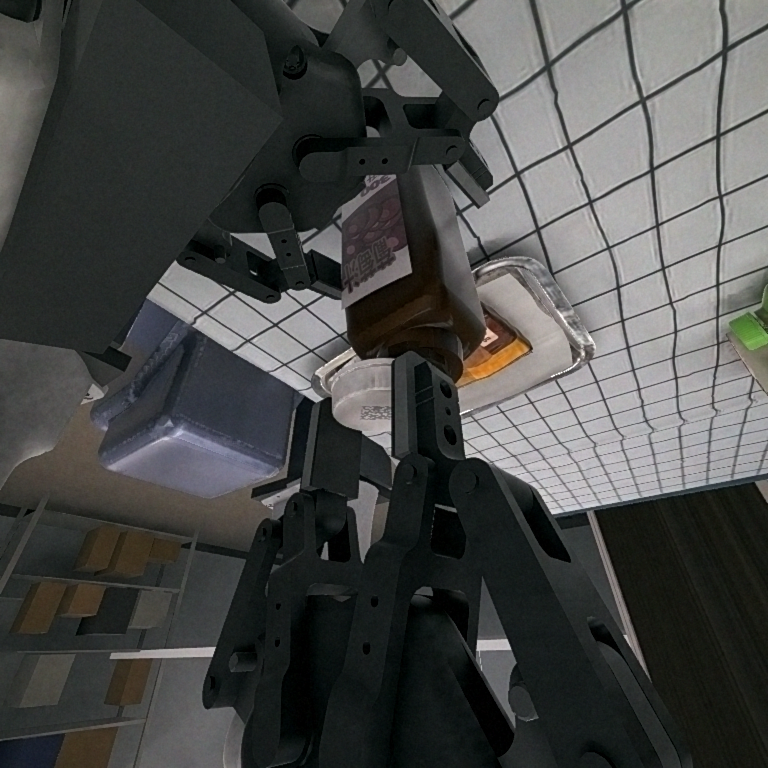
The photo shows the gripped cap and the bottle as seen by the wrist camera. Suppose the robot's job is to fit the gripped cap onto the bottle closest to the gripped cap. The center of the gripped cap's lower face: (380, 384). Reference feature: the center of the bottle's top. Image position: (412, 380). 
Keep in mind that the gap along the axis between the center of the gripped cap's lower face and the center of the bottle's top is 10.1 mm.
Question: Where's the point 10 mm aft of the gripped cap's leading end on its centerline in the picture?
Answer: (381, 407)
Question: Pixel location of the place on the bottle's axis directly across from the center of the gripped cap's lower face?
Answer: (414, 399)
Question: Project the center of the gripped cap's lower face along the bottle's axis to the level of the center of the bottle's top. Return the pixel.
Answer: (380, 364)
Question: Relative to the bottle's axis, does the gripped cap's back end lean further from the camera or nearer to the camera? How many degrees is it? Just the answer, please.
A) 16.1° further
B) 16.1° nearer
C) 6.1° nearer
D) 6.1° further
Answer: D
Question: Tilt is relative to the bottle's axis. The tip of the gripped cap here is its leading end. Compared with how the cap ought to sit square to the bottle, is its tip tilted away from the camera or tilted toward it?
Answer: Toward it
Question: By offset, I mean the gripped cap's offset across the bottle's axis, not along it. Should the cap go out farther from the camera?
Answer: Yes
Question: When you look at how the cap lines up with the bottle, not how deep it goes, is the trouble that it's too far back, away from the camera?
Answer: No
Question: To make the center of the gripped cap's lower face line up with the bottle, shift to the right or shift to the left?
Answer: Right
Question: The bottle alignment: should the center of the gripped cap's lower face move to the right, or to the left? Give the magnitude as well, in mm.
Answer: Right, 13.6 mm
